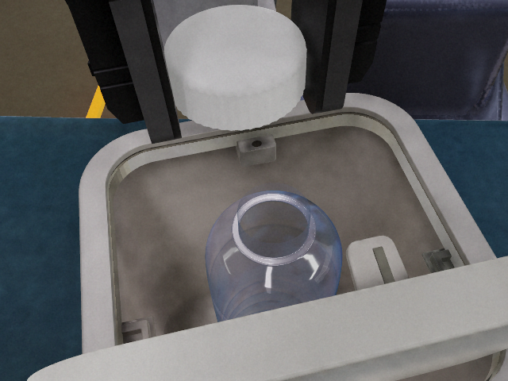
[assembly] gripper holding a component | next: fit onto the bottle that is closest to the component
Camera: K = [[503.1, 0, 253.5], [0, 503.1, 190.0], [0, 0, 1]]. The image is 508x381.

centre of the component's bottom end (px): [237, 82]
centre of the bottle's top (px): [273, 226]
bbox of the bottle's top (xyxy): [230, 192, 316, 264]
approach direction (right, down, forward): [0.03, 0.60, 0.80]
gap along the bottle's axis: 75.1 mm
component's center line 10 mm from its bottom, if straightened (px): [234, 46]
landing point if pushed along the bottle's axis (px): [249, 247]
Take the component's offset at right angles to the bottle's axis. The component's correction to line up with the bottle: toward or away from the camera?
Away
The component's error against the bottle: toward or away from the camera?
Toward
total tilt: 0°
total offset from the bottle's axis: 12.0 mm
